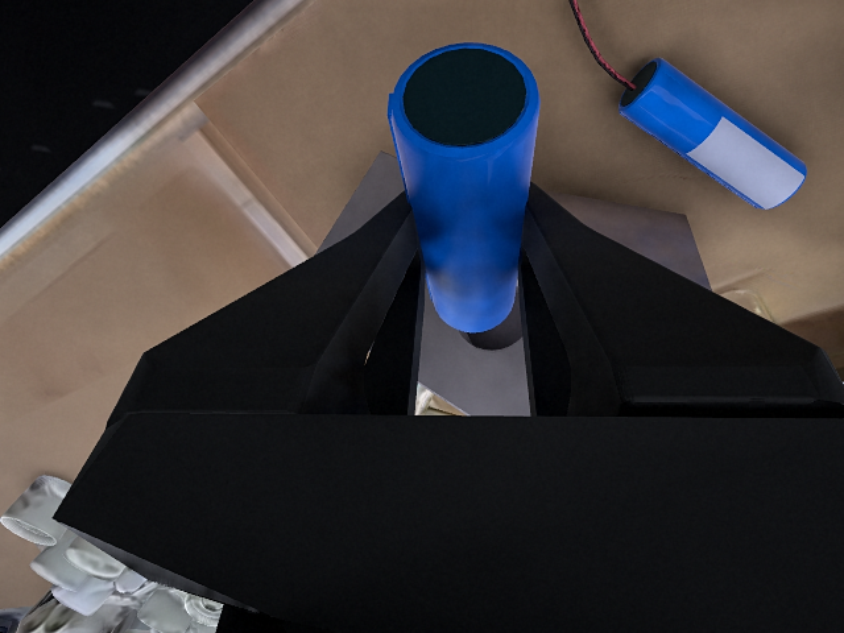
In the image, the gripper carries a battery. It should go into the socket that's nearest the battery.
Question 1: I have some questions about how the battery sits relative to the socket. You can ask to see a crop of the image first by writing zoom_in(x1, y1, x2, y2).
zoom_in(170, 30, 570, 430)
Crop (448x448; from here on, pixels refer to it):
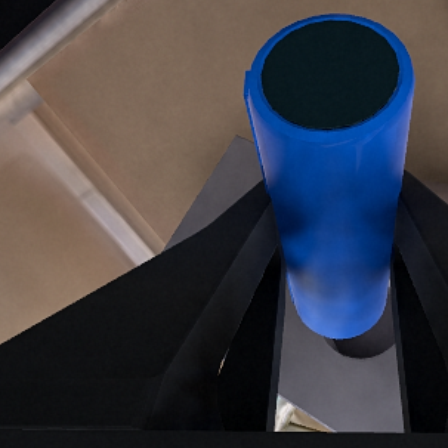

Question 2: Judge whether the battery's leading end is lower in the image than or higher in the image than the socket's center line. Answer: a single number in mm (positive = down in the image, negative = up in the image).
4.8

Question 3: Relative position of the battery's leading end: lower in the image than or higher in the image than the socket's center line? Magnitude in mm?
4.8 mm lower

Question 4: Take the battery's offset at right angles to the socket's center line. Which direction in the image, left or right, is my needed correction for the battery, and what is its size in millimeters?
Left, 1.0 mm

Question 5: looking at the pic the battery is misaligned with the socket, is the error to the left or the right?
to the right

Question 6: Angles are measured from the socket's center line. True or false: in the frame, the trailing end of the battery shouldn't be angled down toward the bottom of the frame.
False

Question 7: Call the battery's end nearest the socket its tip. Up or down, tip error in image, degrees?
Down 6°

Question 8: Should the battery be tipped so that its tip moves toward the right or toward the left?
Its tip should move toward the right.

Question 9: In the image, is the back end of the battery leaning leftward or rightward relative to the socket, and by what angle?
Rightward, 12°

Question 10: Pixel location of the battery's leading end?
(338, 298)

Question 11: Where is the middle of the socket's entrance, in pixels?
(360, 314)

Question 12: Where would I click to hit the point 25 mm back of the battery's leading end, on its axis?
(336, 250)

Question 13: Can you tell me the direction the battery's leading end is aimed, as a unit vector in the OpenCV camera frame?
[0.11, 0.36, 0.93]

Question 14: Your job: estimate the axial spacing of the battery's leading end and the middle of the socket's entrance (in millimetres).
33.1

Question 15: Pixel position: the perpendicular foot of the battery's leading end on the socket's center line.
(334, 280)

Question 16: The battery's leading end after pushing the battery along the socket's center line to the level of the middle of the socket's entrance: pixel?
(364, 330)
